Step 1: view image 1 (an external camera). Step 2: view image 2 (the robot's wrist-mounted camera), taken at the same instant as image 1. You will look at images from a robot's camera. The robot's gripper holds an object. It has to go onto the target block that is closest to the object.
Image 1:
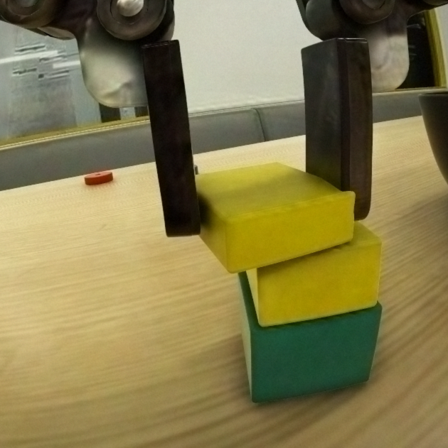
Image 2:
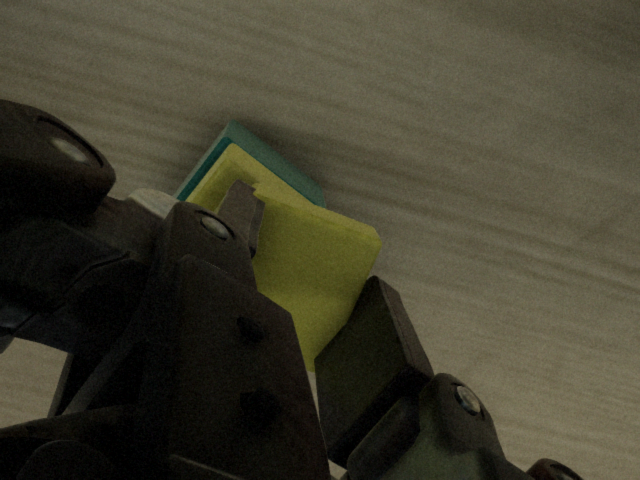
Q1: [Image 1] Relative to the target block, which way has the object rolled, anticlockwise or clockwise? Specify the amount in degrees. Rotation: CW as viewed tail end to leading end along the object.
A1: anticlockwise, 17°

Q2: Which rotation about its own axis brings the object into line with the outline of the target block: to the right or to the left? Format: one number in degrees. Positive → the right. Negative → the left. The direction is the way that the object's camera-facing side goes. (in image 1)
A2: -17

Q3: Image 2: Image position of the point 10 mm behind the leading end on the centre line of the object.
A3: (289, 288)

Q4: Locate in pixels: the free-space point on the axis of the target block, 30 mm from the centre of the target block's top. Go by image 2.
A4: (220, 324)

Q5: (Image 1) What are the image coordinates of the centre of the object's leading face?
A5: (260, 229)

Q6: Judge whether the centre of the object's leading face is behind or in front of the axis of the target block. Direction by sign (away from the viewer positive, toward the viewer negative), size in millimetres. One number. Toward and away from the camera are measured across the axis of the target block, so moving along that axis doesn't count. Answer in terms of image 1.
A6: -7.1

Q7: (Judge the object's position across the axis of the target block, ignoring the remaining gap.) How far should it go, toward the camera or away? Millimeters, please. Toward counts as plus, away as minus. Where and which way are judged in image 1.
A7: -7.1 mm

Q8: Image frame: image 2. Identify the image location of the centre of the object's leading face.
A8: (288, 270)

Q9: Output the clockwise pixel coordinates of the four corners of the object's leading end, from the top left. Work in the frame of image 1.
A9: (182, 218), (279, 199), (354, 241), (229, 277)

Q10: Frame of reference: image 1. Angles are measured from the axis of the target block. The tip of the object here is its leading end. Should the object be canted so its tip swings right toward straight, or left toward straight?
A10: Right

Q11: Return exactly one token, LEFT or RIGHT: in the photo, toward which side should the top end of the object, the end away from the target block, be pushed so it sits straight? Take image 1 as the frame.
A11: LEFT

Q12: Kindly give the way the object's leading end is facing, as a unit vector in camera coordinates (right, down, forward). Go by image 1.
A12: [0.12, 0.97, 0.23]

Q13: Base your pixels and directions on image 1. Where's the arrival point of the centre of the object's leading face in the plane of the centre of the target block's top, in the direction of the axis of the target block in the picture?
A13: (260, 237)

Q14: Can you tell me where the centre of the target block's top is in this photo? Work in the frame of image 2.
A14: (233, 254)

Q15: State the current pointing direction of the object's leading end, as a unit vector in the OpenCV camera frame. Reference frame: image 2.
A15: [-0.07, -0.31, 0.95]

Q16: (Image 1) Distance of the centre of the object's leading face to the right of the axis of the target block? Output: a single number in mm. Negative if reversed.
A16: -10.1

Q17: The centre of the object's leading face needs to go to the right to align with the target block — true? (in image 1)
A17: yes

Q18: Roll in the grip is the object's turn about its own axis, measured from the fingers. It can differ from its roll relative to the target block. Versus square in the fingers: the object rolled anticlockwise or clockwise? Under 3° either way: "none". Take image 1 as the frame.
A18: anticlockwise

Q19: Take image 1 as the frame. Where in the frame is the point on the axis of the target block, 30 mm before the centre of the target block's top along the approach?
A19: (292, 97)

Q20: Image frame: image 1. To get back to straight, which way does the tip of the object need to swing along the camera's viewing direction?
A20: Toward the camera

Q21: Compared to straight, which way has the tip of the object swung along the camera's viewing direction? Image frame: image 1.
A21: Away from the camera

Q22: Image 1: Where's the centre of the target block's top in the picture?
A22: (303, 224)

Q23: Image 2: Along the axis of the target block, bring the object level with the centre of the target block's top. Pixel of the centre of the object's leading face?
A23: (288, 267)

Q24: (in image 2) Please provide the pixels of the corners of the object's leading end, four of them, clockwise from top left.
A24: (253, 180), (376, 227), (319, 352), (202, 313)
